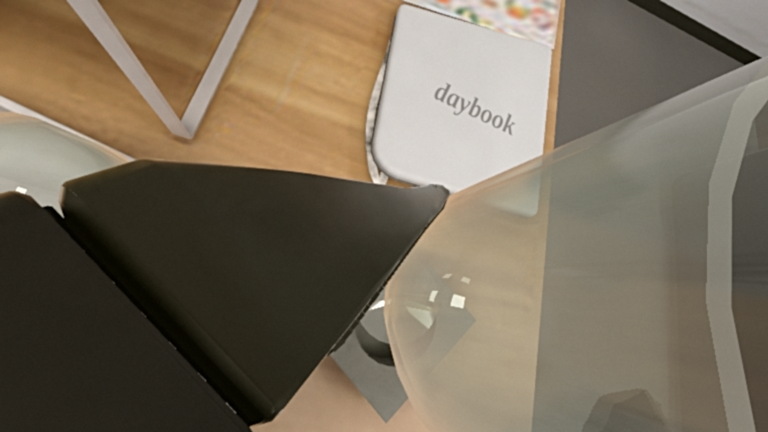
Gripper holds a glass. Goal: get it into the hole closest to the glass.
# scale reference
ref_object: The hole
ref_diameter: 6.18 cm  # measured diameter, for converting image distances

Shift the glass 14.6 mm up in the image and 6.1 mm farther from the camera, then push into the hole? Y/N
No. That move goes the wrong way. Swing the glass's rear end 3° farther from the camera, pivoting on its leading end. Move the glass 14.6 mm down in the image and 6.1 mm farther from the camera. Then slide it straight in.
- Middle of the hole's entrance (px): (396, 320)
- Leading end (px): (397, 298)
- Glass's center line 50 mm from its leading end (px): (420, 301)
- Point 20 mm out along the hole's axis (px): (405, 322)
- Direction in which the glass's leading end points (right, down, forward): [-0.21, 0.22, 0.95]
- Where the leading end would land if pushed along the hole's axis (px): (392, 298)
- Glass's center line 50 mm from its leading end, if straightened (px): (426, 301)
